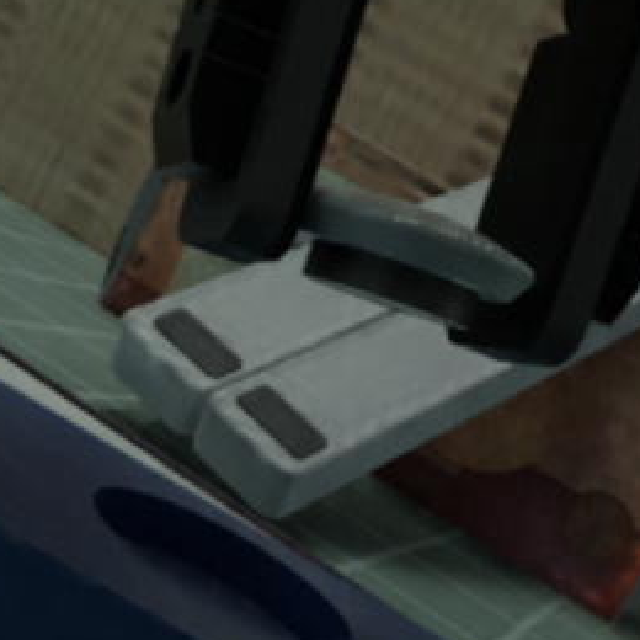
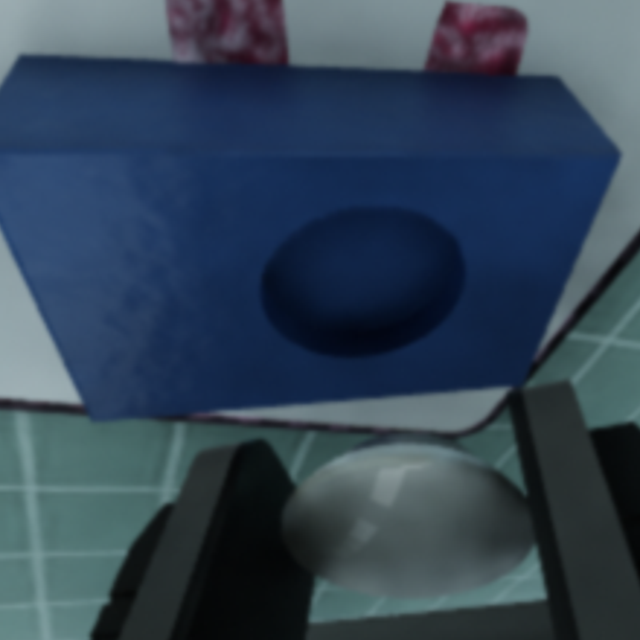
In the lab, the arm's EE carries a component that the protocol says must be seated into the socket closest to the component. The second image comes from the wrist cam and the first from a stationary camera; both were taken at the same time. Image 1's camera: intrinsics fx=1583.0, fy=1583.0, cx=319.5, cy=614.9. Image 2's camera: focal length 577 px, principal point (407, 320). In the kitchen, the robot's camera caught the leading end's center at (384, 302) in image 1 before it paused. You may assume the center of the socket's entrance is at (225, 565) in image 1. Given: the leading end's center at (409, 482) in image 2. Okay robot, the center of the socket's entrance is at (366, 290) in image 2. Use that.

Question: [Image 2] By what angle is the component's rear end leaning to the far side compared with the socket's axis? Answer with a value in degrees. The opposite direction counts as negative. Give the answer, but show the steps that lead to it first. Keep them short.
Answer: If it were straight, the component would be seen about 63° from end-on
It's seen about 55° from end-on
Its rear end leans 63 - 55 = 8° to the near side, so its leading end points to the far side
=> -8
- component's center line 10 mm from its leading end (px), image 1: (413, 213)
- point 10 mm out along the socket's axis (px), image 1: (268, 491)
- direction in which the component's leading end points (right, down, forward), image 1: [-0.31, 0.94, 0.15]
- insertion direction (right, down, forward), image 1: [-0.50, 0.83, 0.24]
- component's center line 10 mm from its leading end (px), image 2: (408, 559)
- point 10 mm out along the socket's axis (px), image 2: (375, 335)
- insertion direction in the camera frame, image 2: [-0.19, -0.72, 0.67]
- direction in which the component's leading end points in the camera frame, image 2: [0.01, -0.64, 0.77]
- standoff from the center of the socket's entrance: 34.8 mm
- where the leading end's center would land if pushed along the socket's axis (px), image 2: (369, 291)
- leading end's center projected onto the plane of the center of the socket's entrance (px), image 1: (229, 568)
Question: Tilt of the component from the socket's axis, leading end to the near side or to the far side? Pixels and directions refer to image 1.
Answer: near side
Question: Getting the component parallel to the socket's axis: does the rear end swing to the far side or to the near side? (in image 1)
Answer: near side
